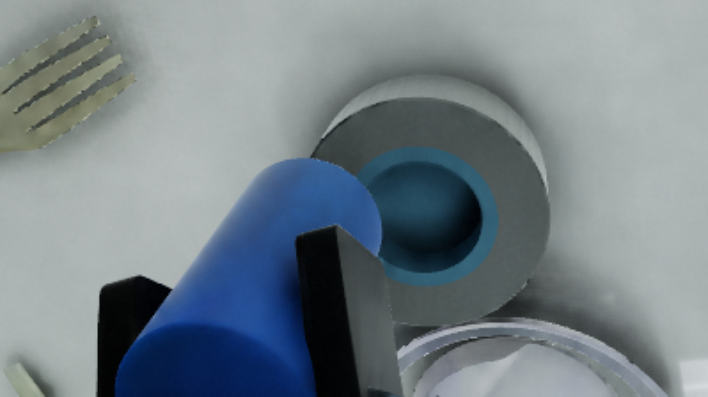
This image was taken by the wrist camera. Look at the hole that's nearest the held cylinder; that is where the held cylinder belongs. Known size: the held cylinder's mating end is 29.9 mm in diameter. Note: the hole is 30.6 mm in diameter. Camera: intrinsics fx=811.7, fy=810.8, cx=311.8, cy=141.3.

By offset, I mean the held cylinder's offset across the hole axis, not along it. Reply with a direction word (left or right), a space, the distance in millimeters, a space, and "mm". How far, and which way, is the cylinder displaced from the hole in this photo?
left 22.4 mm

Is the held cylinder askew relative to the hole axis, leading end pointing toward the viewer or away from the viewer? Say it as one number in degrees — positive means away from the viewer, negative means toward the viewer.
-0.7

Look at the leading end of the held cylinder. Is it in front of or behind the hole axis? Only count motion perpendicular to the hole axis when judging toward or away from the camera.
in front

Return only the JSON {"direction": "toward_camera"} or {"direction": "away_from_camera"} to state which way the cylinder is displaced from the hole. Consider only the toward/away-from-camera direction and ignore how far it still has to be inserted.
{"direction": "toward_camera"}

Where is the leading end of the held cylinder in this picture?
(309, 225)

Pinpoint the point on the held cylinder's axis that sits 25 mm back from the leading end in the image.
(277, 287)

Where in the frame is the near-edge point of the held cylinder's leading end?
(330, 161)

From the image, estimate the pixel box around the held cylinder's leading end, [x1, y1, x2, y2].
[239, 157, 382, 289]

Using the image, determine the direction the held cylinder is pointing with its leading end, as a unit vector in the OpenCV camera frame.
[0.22, -0.34, 0.91]

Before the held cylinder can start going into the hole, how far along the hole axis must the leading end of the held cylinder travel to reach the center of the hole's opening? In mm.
39.4 mm

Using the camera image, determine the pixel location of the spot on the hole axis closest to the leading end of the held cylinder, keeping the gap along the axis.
(400, 298)

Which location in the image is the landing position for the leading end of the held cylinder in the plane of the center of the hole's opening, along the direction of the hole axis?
(345, 157)

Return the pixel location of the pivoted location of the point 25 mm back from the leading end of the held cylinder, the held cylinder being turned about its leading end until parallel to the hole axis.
(277, 285)
